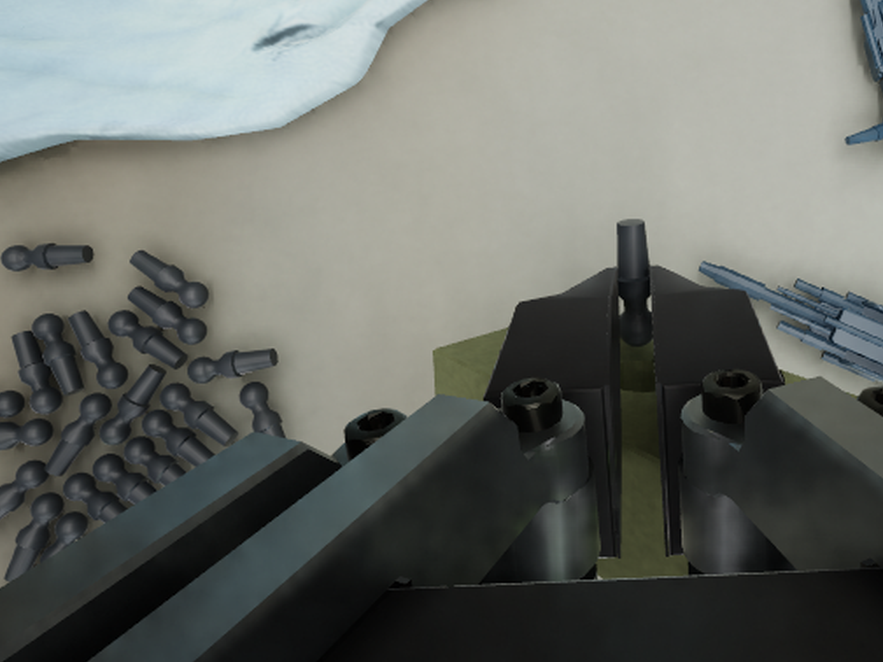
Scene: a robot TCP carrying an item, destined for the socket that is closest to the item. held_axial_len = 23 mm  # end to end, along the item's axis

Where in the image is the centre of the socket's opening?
[642, 375]
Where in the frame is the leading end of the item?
[638, 345]
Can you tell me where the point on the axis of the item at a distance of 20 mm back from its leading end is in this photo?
[631, 239]
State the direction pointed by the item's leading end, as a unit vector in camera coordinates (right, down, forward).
[0.06, 0.96, 0.27]
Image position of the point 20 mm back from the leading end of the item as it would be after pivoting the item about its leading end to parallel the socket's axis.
[639, 237]
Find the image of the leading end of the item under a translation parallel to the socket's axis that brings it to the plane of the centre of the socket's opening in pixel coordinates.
[638, 353]
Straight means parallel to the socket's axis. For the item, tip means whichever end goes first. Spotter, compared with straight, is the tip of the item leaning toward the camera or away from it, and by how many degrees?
Away from the camera, 3°
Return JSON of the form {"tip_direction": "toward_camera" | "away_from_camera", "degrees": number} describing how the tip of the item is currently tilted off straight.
{"tip_direction": "away_from_camera", "degrees": 3}
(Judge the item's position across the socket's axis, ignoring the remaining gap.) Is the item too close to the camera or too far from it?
Too far
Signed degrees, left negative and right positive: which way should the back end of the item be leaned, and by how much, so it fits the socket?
+3°
